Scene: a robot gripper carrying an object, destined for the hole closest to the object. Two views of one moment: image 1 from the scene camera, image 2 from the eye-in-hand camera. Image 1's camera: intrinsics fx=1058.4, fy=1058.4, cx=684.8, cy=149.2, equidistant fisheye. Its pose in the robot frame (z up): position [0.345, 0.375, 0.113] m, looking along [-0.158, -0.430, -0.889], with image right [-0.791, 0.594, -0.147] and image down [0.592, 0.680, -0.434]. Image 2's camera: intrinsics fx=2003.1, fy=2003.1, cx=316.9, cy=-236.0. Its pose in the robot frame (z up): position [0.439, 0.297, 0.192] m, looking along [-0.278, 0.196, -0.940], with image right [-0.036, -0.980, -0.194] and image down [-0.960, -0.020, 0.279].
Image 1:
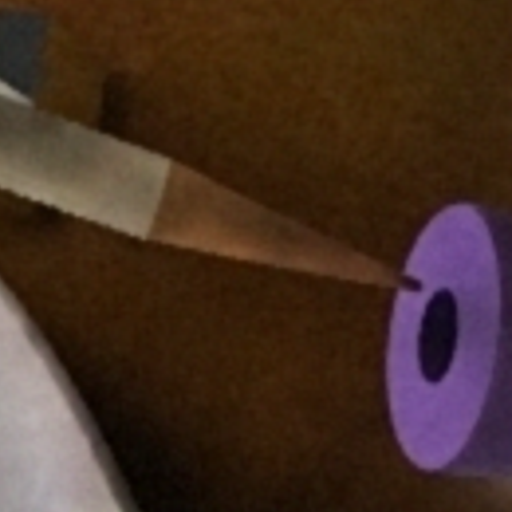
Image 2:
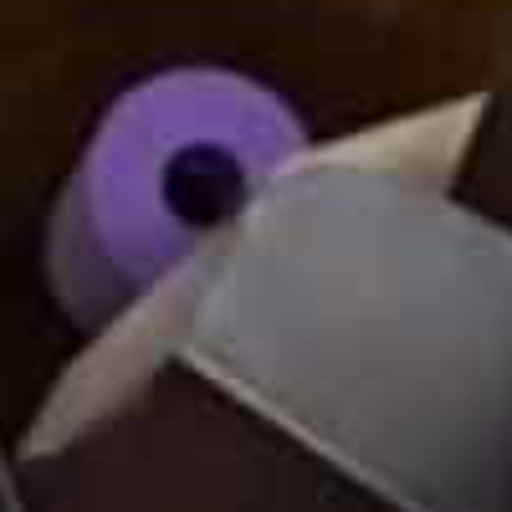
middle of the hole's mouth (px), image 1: [437, 335]
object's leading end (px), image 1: [420, 287]
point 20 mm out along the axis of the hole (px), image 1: [177, 292]
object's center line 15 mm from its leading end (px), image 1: [233, 225]
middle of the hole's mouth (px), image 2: [203, 184]
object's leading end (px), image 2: [233, 210]
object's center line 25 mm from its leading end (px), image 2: [320, 188]
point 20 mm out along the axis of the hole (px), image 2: [242, 140]
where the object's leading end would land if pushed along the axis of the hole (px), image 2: [230, 213]
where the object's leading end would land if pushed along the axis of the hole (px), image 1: [442, 291]
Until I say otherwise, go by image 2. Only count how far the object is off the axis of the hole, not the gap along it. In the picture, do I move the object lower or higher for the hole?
Move it higher in the picture.
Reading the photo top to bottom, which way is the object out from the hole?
Toward the bottom
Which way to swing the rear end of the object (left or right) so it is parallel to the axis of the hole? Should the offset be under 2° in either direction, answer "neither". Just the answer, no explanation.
left
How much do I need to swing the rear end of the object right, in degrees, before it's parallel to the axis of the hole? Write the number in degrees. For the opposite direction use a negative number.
-6
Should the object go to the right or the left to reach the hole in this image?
The left
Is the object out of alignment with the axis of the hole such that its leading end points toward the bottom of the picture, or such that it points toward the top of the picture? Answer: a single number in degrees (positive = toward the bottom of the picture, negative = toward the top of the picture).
-5
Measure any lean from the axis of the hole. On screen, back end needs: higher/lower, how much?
Higher, 5°
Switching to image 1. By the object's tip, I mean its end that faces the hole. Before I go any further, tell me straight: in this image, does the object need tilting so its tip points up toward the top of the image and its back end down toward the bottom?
Yes
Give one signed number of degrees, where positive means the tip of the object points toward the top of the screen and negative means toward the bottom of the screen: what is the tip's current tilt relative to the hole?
-7
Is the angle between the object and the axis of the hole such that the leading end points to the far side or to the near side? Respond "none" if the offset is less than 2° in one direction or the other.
none
